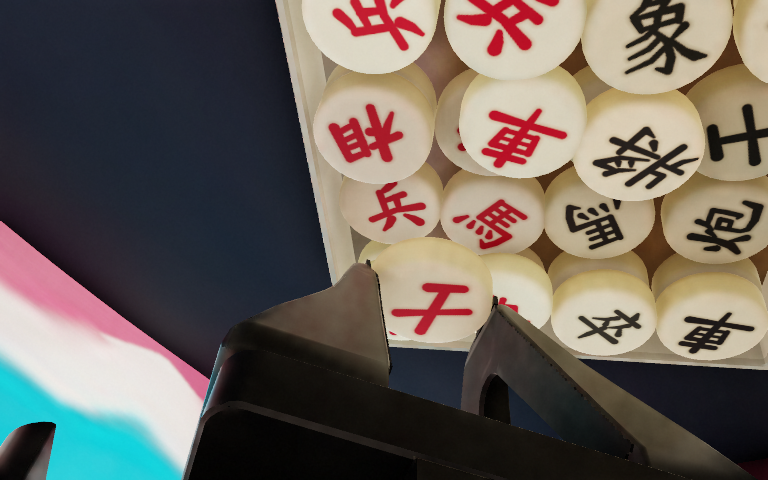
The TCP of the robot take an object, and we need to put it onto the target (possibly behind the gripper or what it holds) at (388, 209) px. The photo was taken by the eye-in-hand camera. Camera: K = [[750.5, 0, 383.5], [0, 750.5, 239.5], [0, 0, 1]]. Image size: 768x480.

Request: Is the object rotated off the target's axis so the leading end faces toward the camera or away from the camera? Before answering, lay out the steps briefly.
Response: Leading end at [431, 276]
10 mm back along its center line: [427, 311]
If it were straight, that would be at [426, 310]
The difference has a component of 0.8 px away from the camera
At about 3.14 px/mm, that's 0.8 / 3.14 = 0.3 mm
Its tail end leans asin(0.3 / 10) = 2° that way, so its leading end points toward the camera
Final answer: Toward
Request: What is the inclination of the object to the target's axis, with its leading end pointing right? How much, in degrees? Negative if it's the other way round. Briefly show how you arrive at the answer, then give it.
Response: Leading end at [431, 276]
10 mm back along its center line: [427, 311]
If it were straight, that would be at [426, 310]
The difference has a component of 1.3 px right
At about 4.81 px/mm, that's 1.3 / 4.81 = 0.3 mm
Its tail end leans asin(0.3 / 10) = 2° that way, so its leading end points left
Final answer: -2
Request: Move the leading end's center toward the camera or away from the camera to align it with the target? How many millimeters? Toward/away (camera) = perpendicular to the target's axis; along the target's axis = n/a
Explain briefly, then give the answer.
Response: Leading end at [431, 276], target at [388, 209]
Gap along the axis ≈ 28.2 mm
Pushed straight on, it lands at [443, 192]
Its miss has a component of 26.6 px toward the camera
Scale that way ≈ 3.03 px/mm
Offset = 26.6 / 3.03 = 8.8 mm
Final answer: 8.8 mm away
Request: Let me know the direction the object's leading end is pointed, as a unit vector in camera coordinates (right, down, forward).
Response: [0.13, -0.71, 0.69]
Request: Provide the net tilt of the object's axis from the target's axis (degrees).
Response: 2
